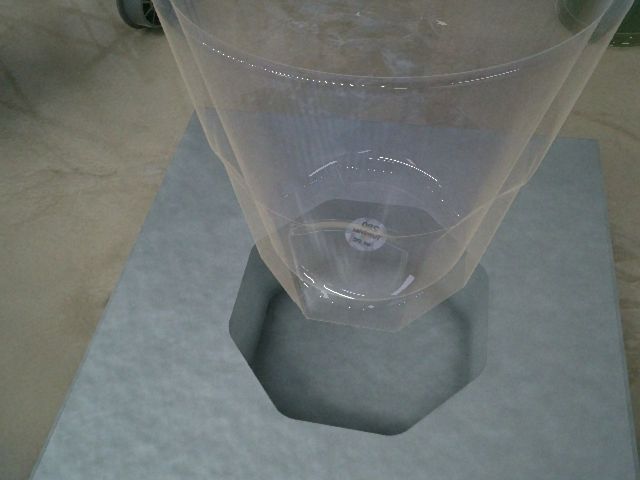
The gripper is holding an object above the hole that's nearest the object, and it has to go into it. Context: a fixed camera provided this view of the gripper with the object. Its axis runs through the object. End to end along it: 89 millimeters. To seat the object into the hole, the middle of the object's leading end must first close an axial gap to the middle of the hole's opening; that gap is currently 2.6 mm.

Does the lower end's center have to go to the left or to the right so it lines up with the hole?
left
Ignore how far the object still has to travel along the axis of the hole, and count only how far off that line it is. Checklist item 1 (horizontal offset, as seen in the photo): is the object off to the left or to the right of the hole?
Right
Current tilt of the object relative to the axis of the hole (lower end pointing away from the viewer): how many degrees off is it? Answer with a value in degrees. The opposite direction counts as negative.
-3
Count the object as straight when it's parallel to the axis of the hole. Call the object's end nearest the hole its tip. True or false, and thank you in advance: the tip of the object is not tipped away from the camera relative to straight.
True
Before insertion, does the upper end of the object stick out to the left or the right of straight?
right
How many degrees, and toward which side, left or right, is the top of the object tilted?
2 degrees, right
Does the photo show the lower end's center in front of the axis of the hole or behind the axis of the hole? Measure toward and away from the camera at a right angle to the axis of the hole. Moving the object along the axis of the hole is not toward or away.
behind
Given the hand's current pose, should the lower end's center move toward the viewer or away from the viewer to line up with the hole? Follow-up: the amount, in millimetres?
19.6 mm toward
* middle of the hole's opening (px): (359, 301)
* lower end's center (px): (365, 240)
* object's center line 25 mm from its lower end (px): (369, 185)
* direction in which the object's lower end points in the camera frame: [0.03, 0.59, 0.81]
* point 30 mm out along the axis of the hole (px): (358, 244)
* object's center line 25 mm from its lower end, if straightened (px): (365, 188)
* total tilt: 3 degrees
